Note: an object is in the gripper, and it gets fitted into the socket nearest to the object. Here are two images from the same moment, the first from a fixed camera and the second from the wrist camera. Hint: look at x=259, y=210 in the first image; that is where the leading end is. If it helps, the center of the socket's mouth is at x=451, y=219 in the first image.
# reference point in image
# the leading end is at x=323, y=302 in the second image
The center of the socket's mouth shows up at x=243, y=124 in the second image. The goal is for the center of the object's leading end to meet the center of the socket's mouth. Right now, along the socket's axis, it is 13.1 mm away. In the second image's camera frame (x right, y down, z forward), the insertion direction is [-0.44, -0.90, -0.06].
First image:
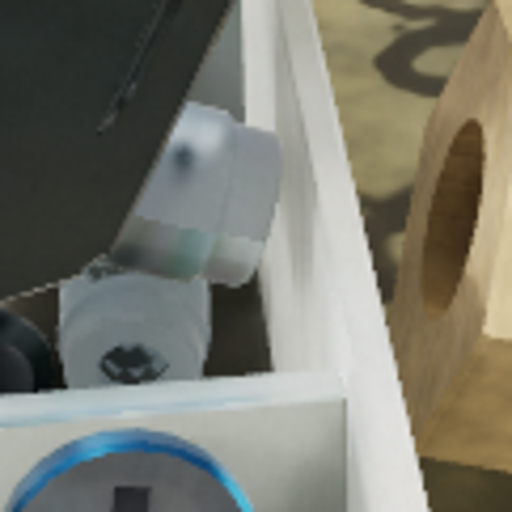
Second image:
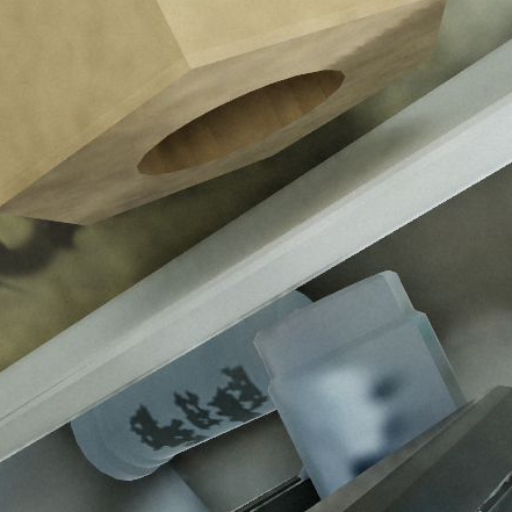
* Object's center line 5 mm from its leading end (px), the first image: x=192, y=194
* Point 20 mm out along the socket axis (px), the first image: x=178, y=163
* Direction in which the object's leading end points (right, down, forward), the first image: [0.91, 0.23, 0.35]
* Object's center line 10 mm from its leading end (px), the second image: x=382, y=425
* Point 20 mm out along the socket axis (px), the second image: x=374, y=391
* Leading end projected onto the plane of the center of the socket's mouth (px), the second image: x=242, y=140
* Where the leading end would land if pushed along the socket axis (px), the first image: x=432, y=245
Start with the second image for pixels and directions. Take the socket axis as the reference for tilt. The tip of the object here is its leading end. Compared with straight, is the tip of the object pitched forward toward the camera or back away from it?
The tip is pitched back away from the camera.
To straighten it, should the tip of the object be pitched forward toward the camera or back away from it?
The tip should be pitched forward toward the camera.
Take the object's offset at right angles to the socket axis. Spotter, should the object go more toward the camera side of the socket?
Yes
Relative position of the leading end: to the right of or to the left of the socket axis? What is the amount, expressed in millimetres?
Left, 0.5 mm
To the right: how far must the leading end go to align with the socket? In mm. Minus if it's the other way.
+0.5
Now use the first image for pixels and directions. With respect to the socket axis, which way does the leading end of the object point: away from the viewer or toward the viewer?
Away
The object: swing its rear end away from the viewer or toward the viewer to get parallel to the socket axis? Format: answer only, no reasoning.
Away
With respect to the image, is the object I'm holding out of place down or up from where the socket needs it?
down
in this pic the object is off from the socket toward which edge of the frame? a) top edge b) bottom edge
b
